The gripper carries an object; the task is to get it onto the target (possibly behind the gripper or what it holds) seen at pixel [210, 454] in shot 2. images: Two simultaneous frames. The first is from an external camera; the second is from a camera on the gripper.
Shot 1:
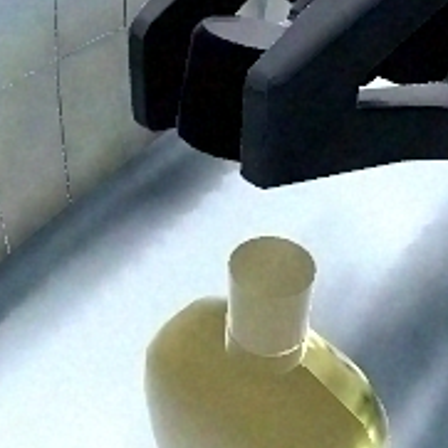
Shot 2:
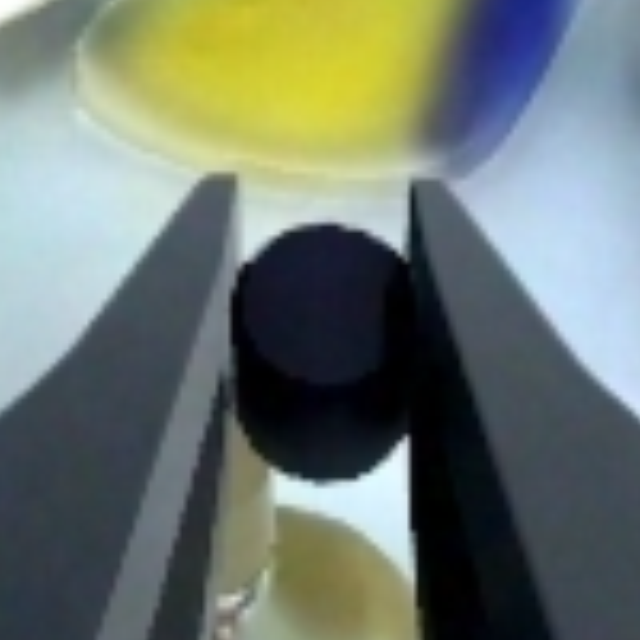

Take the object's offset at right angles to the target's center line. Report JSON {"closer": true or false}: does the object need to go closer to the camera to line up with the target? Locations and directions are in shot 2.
{"closer": false}

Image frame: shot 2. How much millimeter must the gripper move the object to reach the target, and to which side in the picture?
10 mm to the left

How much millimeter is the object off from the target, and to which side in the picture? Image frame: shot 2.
10 mm to the right

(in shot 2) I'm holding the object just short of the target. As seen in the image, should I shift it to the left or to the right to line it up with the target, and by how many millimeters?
To the left, 10 mm

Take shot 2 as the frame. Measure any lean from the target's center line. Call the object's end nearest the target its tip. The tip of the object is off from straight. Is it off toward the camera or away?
away
